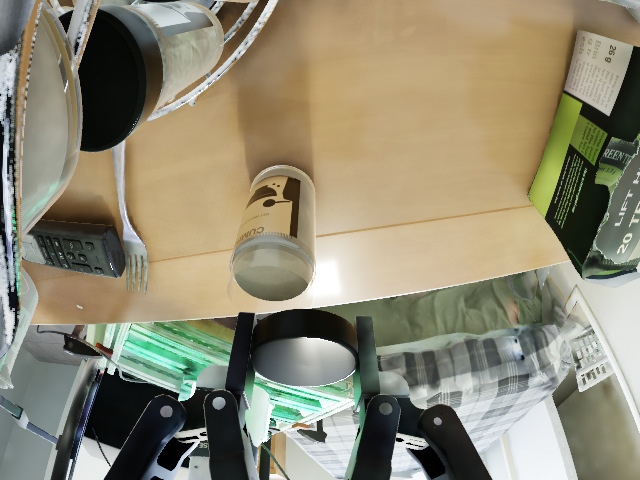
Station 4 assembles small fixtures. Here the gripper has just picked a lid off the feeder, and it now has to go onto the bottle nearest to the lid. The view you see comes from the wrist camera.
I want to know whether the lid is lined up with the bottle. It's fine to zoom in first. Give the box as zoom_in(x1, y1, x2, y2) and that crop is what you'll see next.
zoom_in(190, 200, 440, 450)
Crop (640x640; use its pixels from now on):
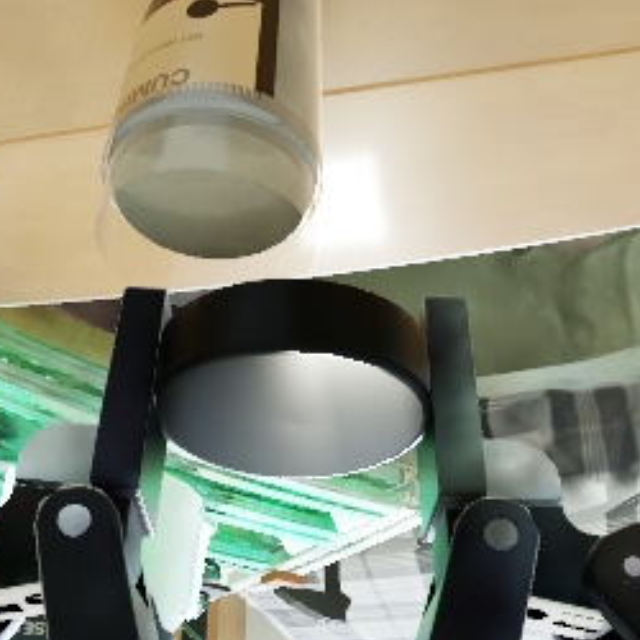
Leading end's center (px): [293, 359]
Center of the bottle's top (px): [209, 197]
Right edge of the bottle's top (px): [307, 204]
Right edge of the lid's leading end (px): [426, 364]
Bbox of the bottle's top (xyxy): [113, 125, 306, 258]
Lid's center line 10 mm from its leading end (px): [292, 410]
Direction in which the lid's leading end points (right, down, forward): [-0.02, -0.64, 0.77]
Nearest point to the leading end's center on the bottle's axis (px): [193, 339]
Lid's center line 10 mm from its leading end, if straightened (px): [292, 411]
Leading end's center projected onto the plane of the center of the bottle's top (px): [295, 218]
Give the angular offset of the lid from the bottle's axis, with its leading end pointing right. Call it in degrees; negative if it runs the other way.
0
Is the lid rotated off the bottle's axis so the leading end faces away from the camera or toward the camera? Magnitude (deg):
1° away
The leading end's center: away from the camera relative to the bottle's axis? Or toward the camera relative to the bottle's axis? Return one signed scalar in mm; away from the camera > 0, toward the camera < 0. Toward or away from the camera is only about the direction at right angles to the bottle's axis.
4.0
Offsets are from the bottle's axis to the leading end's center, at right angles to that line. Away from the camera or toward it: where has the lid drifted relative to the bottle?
Away from it
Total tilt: 1°
